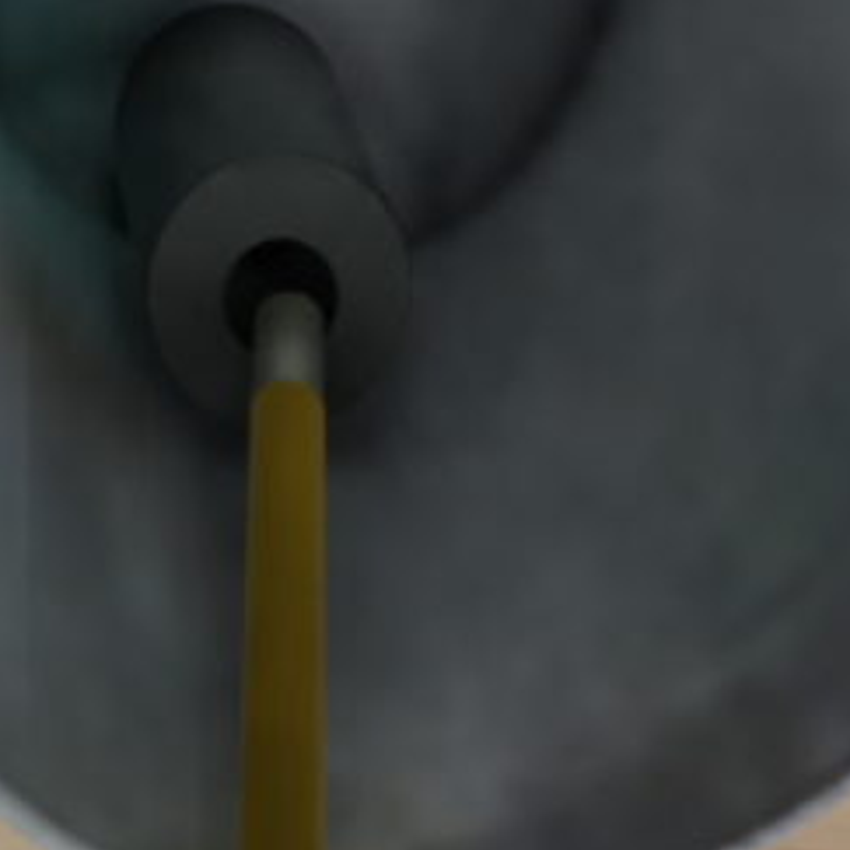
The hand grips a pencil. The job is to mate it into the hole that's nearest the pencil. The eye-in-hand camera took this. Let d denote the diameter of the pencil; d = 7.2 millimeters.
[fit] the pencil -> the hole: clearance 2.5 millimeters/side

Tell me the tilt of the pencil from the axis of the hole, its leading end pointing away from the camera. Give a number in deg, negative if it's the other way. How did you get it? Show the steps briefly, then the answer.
Leading end at [289, 311]
50 mm back along its center line: [283, 682]
If it were straight, that would be at [372, 583]
The difference has a component of 77.3 px away from the camera
At about 9.99 px/mm, that's 77.3 / 9.99 = 7.7 mm
Its rear end leans asin(7.7 / 50) = 9° that way, so its leading end points toward the camera
Answer: -9
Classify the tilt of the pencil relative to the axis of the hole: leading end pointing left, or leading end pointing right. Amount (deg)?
12° right
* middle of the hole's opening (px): [280, 300]
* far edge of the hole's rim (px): [298, 356]
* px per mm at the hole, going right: 9.7
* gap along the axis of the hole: 3.6 mm
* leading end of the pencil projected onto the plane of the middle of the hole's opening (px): [284, 295]
